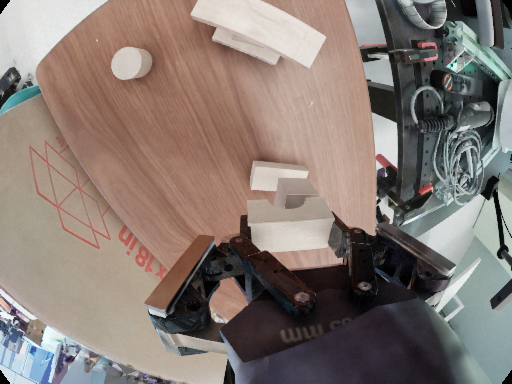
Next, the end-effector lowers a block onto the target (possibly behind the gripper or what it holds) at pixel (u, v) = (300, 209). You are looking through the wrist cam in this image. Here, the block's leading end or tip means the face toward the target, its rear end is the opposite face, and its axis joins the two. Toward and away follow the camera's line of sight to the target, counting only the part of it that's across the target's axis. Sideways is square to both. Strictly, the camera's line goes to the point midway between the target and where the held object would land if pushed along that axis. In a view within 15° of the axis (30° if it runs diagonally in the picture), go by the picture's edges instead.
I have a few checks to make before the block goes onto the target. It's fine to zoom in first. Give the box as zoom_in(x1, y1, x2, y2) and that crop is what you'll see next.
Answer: zoom_in(230, 150, 360, 280)
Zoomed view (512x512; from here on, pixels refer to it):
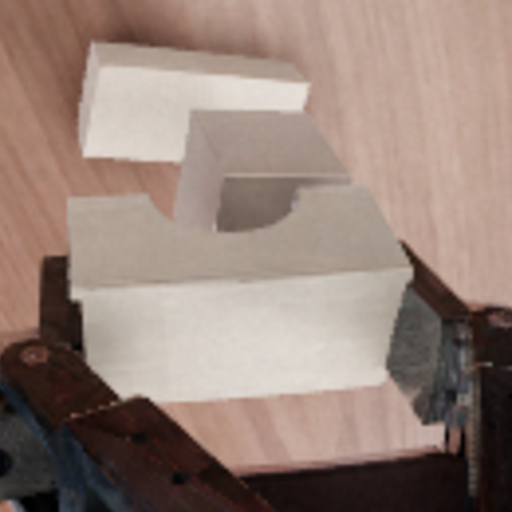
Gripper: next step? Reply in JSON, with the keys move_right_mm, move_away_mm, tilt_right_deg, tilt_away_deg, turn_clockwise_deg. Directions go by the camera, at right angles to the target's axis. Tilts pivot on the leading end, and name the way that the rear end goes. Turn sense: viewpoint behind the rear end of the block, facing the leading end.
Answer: {"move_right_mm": 12.6, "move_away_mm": 6.9, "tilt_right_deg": 4, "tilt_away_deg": 4, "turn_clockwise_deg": 6}
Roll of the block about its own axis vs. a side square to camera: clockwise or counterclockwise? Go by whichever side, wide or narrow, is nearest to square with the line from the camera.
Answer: clockwise
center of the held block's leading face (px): (216, 249)
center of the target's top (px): (276, 235)
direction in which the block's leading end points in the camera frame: [-0.06, -0.51, 0.86]
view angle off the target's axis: 42°
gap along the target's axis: 3.5 mm
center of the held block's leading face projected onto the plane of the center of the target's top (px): (212, 239)
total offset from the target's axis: 14.4 mm
